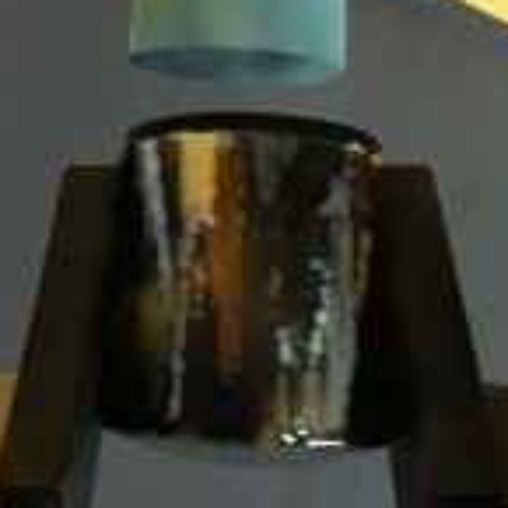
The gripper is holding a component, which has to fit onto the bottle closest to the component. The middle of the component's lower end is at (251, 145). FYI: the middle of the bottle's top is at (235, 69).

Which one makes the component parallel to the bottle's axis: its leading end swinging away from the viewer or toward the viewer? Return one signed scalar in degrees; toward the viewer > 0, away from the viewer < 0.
10
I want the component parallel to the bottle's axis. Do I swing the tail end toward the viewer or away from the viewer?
Away
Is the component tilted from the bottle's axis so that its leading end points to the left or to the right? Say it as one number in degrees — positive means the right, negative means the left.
0
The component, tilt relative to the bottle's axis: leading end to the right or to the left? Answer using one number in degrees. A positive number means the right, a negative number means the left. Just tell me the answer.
0
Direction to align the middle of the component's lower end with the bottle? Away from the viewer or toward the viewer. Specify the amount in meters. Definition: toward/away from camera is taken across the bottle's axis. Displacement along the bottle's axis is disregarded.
Can't tell exactly from this view: probably between 0.0050 m toward and 0.0100 m away. I'd look again from closer, or from another side.
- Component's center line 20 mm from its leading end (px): (246, 303)
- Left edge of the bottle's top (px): (126, 64)
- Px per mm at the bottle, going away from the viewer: 1.0
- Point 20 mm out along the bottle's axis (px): (229, 215)
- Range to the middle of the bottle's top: 11.5 cm
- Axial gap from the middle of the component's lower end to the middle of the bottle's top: 0.0106 m
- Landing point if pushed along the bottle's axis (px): (254, 70)
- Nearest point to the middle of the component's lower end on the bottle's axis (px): (232, 144)
